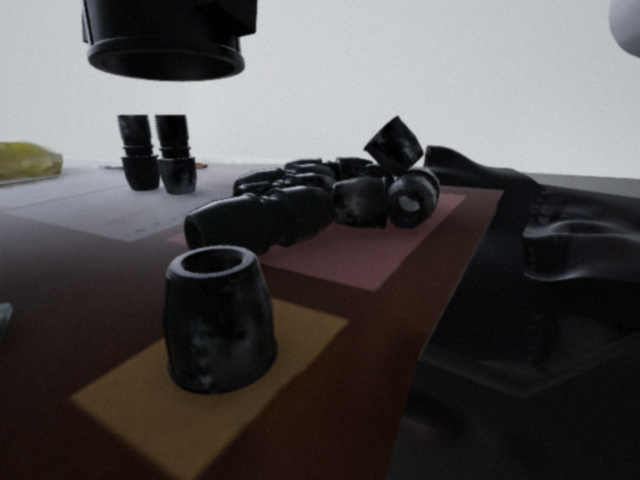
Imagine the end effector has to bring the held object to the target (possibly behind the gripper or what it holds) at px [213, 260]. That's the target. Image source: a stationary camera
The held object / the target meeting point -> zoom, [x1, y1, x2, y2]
[0, 0, 390, 390]
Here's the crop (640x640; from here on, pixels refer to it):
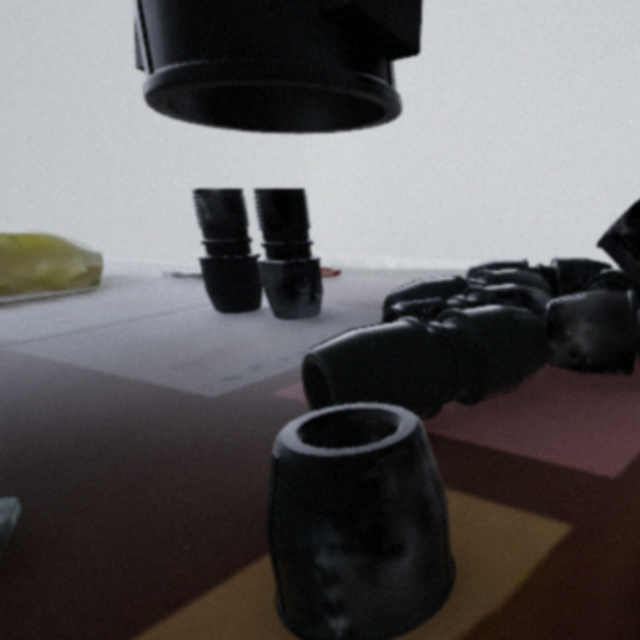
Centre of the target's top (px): (350, 426)
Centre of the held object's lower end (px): (283, 112)
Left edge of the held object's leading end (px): (148, 108)
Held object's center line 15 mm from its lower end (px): (271, 27)
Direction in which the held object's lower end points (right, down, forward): [0.04, 0.97, 0.25]

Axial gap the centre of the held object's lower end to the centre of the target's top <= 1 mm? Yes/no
No
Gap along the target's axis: 69 mm
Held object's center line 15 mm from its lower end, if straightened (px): (271, 24)
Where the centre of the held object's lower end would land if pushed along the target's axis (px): (326, 428)

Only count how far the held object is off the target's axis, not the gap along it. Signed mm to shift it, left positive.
-5 mm

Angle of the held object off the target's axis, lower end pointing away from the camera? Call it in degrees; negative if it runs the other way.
-6

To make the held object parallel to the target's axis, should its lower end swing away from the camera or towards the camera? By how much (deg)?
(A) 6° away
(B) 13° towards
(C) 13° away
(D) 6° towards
A
